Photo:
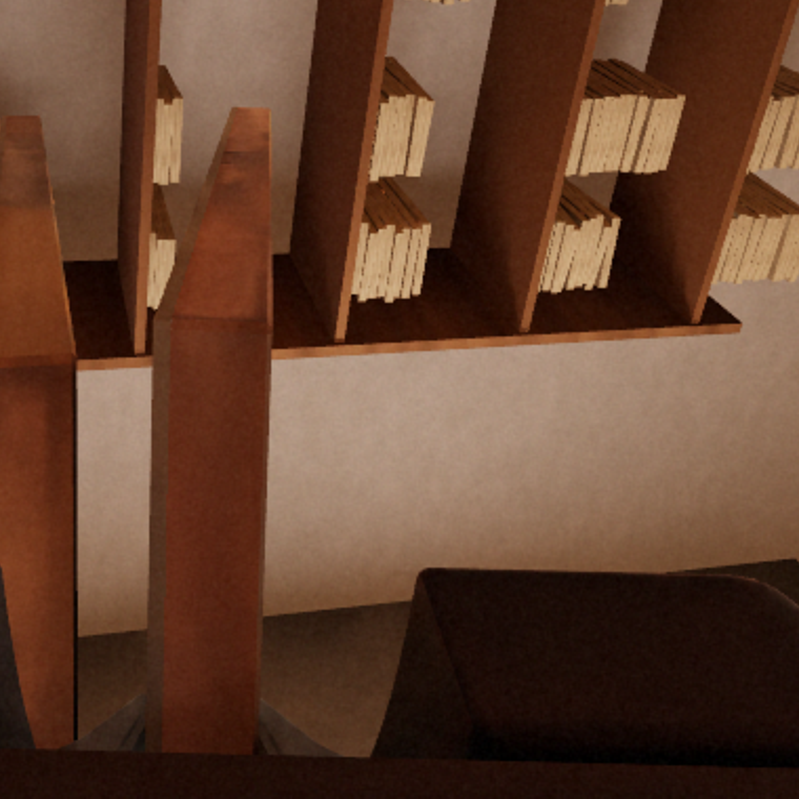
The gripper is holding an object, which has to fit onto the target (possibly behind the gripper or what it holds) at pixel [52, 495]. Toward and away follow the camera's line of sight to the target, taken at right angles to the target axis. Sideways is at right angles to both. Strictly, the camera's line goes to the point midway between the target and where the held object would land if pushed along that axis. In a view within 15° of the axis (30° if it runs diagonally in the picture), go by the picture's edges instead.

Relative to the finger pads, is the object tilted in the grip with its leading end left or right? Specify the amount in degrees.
86.4 degrees left

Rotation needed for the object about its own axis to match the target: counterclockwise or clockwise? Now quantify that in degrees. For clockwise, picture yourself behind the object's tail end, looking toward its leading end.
0.9 degrees counterclockwise

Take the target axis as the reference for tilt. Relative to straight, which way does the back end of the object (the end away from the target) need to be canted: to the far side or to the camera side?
Far side

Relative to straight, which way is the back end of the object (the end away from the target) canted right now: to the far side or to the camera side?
Camera side

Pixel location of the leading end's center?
[204, 490]

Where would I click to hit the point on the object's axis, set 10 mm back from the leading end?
[246, 492]

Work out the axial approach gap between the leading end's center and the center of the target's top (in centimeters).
3.5

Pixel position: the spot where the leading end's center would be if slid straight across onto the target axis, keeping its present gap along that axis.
[191, 484]

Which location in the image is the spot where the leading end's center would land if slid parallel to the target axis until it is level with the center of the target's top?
[54, 502]
